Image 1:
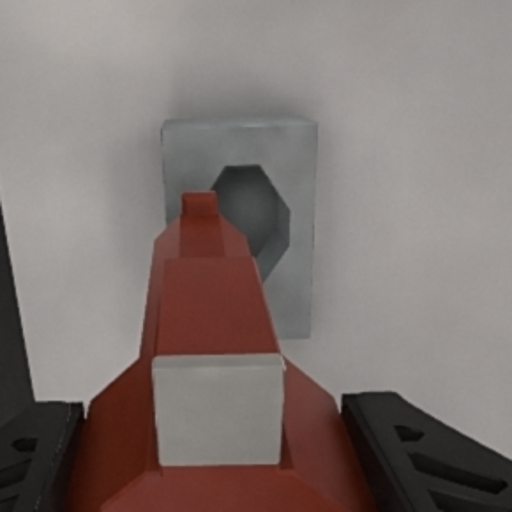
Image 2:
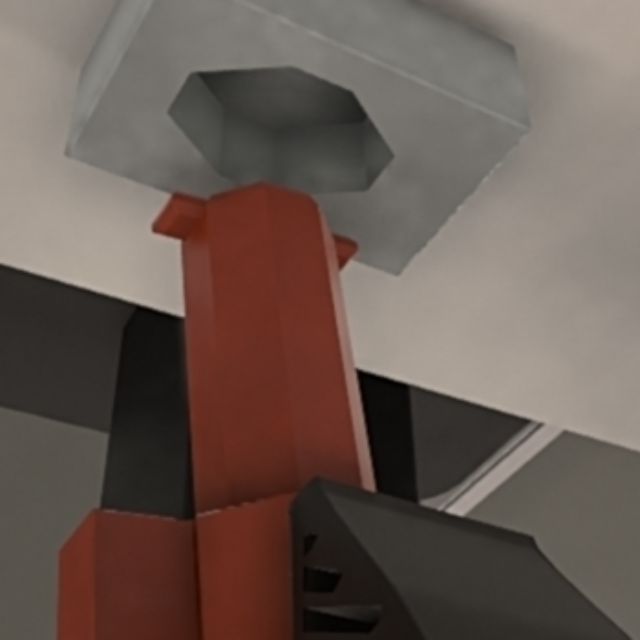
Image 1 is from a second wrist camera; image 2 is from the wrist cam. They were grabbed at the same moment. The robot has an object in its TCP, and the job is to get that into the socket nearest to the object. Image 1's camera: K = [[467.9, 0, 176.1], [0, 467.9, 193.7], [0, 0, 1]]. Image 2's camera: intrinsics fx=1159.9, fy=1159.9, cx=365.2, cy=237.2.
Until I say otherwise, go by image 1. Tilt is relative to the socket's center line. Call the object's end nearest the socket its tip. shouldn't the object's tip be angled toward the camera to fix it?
no

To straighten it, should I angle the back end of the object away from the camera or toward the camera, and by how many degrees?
Toward the camera, 7 degrees
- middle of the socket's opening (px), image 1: [242, 230]
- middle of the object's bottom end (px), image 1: [200, 248]
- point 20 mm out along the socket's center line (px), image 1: [253, 262]
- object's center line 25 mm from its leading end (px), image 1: [204, 315]
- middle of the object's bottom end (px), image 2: [256, 225]
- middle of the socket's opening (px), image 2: [283, 134]
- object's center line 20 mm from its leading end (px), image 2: [269, 340]
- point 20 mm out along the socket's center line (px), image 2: [282, 238]
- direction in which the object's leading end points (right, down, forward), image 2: [-0.14, -0.76, 0.63]
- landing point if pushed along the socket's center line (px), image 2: [257, 185]
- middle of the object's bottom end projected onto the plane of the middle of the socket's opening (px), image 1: [199, 236]
